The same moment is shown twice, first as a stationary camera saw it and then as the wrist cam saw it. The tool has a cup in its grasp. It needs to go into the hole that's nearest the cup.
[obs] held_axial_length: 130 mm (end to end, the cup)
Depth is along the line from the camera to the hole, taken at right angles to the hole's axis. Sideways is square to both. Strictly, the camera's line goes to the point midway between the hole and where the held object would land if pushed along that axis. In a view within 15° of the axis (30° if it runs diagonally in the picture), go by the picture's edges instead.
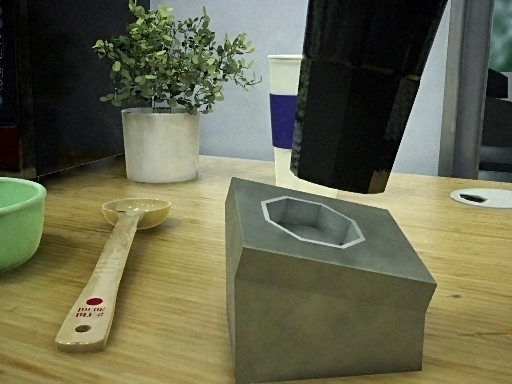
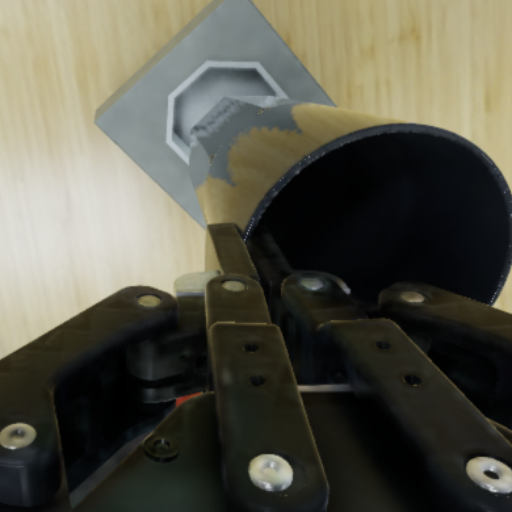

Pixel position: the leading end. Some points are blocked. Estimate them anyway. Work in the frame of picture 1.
(335, 182)

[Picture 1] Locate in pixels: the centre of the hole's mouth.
(312, 220)

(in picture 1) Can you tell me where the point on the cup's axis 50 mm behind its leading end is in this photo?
(355, 94)

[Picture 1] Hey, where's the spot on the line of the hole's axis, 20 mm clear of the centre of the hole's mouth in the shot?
(322, 189)

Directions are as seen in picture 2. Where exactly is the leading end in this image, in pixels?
(241, 150)

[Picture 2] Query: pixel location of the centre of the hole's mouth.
(226, 121)

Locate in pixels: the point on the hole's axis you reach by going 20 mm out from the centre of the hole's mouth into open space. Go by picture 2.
(231, 136)

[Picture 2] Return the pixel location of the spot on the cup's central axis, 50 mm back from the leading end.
(277, 181)

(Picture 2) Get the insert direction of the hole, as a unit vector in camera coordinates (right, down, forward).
[0.03, -0.53, 0.85]

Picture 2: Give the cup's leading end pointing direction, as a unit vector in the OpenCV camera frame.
[-0.09, -0.38, 0.92]

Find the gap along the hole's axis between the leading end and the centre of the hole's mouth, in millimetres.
25.5 mm

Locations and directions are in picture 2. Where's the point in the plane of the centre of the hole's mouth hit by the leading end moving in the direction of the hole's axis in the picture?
(234, 129)

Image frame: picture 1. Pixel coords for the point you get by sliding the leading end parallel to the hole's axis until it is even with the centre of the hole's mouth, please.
(322, 222)

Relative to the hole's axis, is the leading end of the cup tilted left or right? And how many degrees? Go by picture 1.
right, 5°

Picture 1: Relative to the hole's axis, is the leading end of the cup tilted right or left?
right

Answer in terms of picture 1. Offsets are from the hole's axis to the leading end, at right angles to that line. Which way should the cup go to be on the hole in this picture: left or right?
left

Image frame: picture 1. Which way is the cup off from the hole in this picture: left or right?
right

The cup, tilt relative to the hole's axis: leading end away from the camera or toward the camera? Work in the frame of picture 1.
toward

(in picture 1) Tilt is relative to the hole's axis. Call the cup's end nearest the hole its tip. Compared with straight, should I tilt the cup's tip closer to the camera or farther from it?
Farther from the camera.

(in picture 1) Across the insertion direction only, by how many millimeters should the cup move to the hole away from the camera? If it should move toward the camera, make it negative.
-2.0 mm

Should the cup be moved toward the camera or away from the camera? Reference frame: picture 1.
toward the camera

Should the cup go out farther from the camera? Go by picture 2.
No
